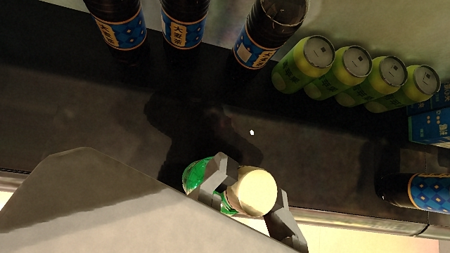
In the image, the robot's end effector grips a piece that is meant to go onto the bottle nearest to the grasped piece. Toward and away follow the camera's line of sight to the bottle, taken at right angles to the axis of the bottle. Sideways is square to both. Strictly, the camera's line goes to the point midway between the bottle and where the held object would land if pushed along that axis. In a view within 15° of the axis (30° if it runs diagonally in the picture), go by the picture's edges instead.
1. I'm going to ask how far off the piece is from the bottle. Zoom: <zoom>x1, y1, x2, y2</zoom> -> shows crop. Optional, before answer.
<zoom>180, 150, 280, 250</zoom>
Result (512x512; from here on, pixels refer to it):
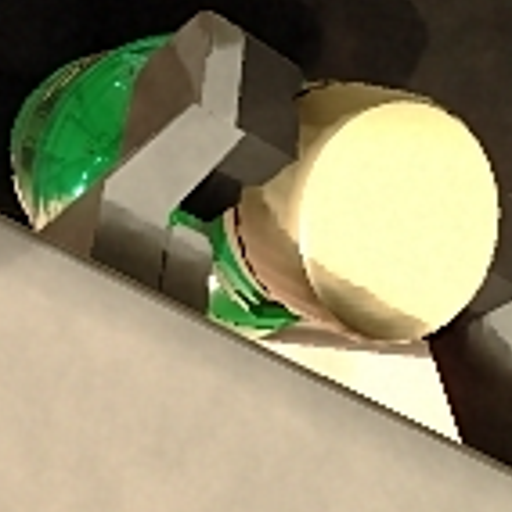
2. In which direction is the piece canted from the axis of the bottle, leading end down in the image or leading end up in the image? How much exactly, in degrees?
Up, 0.4°
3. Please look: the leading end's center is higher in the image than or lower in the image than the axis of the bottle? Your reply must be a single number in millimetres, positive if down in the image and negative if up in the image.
-5.4
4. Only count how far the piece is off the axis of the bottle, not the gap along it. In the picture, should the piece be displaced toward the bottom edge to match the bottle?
Yes
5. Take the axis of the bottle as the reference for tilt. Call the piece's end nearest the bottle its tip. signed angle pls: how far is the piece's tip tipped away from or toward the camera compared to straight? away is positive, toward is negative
-13.0°
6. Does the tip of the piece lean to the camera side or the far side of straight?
It leans to the camera side, by 13.0°.
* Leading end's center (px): [326, 195]
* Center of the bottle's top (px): [298, 229]
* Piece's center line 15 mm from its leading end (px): [387, 214]
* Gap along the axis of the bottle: 6.1 mm
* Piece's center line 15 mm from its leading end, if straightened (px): [363, 205]
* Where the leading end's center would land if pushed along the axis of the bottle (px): [313, 192]
